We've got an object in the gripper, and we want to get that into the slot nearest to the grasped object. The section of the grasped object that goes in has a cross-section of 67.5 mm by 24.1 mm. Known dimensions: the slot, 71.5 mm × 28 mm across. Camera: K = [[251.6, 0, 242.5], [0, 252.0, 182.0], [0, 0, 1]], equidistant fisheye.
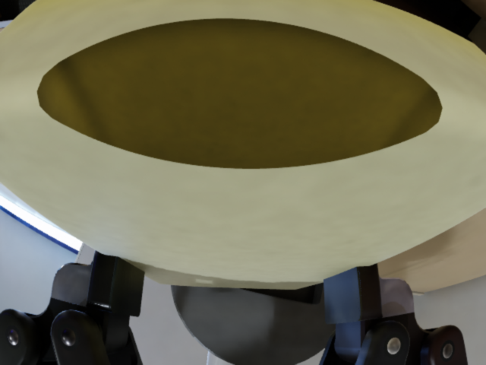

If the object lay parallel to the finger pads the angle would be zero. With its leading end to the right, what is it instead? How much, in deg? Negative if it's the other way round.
0
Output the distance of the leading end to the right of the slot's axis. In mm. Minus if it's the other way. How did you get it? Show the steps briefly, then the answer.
Leading end at (228, 265), slot at (269, 272)
Gap along the axis ≈ 33.8 mm
Pushed straight in, it lands at (227, 275)
Its miss has a component of 42.7 px to the left
Scale that way ≈ 1.65 px/mm
Offset = 42.7 / 1.65 = 25.9 mm
=> -25.9
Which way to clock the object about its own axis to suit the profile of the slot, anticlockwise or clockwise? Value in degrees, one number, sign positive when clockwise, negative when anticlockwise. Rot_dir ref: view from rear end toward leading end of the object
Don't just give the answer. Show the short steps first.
Across its leading end, its midline runs from (160, 259) to (296, 266)
Matched to the slot, that would run from (163, 245) to (295, 281)
So it's rolled about 13° anticlockwise
=> 13
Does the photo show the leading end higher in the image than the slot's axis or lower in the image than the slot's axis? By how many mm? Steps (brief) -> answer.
Leading end at (228, 265), slot at (269, 272)
Gap along the axis ≈ 33.8 mm
Pushed straight in, it lands at (227, 275)
Its miss has a component of 3.2 px toward the bottom of the picture
Scale that way ≈ 1.6 px/mm
Offset = 3.2 / 1.6 = 2.0 mm
=> 2.0 mm lower
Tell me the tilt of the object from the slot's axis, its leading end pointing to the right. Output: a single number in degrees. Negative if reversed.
0
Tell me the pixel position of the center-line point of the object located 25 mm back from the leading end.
(230, 253)
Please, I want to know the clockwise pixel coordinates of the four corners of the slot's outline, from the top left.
(219, 237), (326, 263), (319, 305), (206, 279)
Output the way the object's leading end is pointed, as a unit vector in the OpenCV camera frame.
[-0.08, 0.48, 0.87]
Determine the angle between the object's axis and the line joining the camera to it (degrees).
10
